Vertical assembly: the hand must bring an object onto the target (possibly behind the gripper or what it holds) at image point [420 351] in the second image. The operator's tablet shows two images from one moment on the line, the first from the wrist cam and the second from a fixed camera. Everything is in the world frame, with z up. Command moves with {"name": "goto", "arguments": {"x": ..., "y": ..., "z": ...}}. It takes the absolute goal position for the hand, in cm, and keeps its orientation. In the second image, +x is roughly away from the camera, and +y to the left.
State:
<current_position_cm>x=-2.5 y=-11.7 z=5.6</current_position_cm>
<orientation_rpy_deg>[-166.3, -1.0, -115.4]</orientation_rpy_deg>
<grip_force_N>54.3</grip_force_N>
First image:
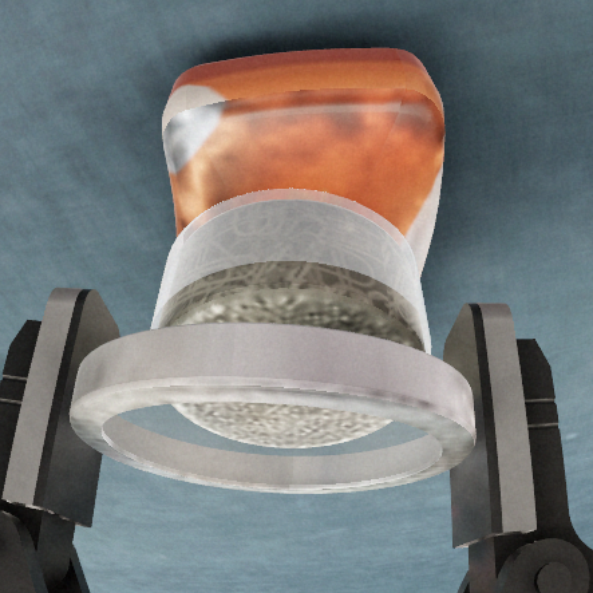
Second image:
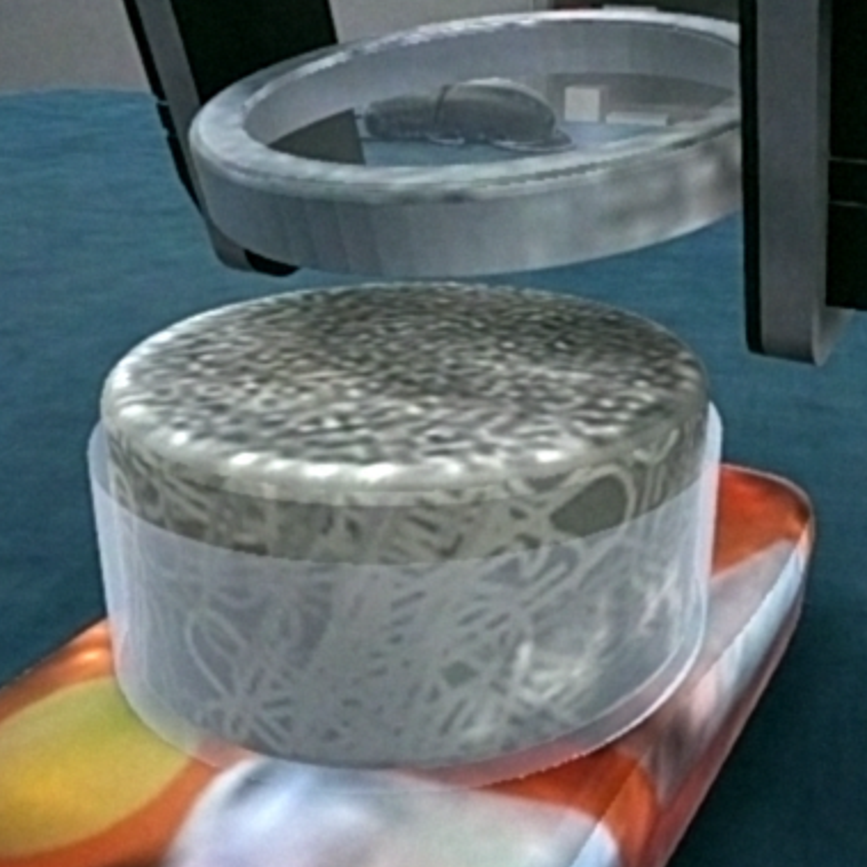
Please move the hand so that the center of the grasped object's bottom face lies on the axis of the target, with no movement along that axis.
{"name": "goto", "arguments": {"x": -4.3, "y": -11.0, "z": 5.6}}

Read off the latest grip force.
54.3 N
